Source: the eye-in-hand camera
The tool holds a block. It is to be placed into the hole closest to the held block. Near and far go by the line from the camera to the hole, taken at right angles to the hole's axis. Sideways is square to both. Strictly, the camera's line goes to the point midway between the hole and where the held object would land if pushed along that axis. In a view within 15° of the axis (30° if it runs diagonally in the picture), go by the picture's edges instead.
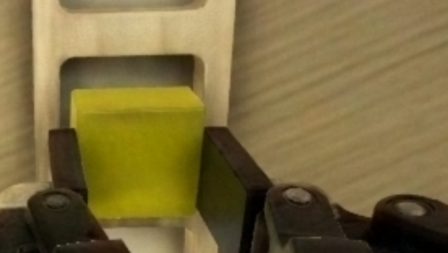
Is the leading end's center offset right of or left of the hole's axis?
Left
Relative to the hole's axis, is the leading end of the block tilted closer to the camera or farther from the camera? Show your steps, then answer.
Leading end at (127, 140)
10 mm back along its center line: (134, 155)
If it were straight, that would be at (133, 151)
The difference has a component of 4.1 px farther from the camera
At about 3.61 px/mm, that's 4.1 / 3.61 = 1.1 mm
Its tail end leans asin(1.1 / 10) = 6° that way, so its leading end points closer to the camera
Answer: Closer
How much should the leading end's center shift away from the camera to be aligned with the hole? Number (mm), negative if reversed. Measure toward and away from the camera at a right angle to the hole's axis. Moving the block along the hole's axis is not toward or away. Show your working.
Leading end at (127, 140), hole at (130, 125)
Gap along the axis ≈ 4.0 mm
Pushed straight in, it lands at (125, 136)
Its miss has a component of 7.2 px farther from the camera
Scale that way ≈ 3.39 px/mm
Offset = 7.2 / 3.39 = 2.1 mm
Answer: -2.1
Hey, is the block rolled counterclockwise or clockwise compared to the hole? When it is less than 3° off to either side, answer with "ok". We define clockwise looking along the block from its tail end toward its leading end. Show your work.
Across its leading end, its midline runs from (69, 141) to (185, 138)
Matched to the hole, that would run from (69, 142) to (185, 138)
So it's rolled about 0°
Answer: ok
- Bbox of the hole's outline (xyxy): [59, 53, 206, 192]
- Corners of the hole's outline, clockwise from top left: (59, 57), (206, 53), (197, 189), (59, 192)
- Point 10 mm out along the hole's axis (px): (136, 135)
